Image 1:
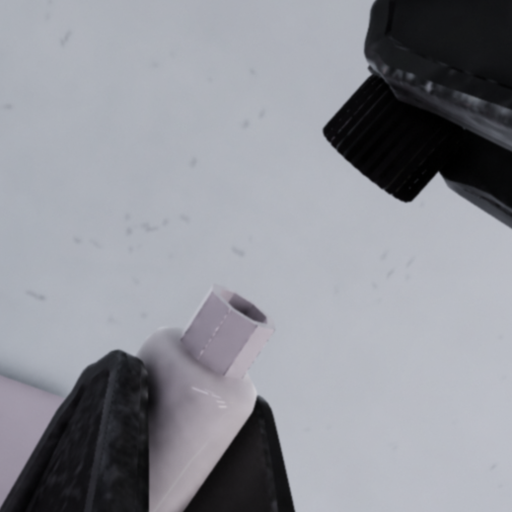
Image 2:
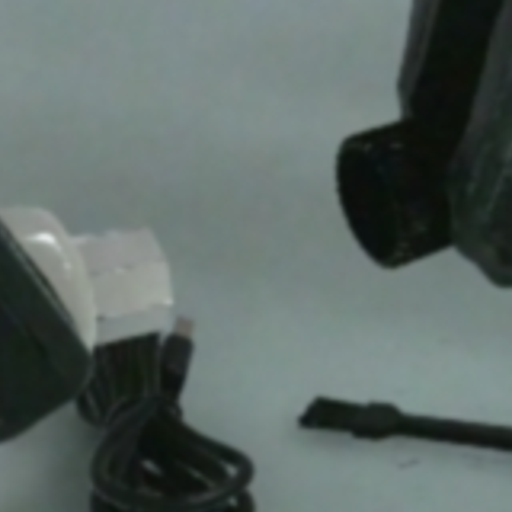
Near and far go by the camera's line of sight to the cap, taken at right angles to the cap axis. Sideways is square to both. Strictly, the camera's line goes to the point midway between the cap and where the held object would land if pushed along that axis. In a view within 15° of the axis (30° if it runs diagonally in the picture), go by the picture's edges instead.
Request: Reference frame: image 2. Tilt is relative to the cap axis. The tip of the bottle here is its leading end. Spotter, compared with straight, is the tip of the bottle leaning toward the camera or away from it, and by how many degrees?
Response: Away from the camera, 8°
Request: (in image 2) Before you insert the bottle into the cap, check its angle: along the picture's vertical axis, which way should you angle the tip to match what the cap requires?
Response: Up
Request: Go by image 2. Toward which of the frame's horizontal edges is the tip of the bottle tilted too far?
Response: Toward the bottom edge
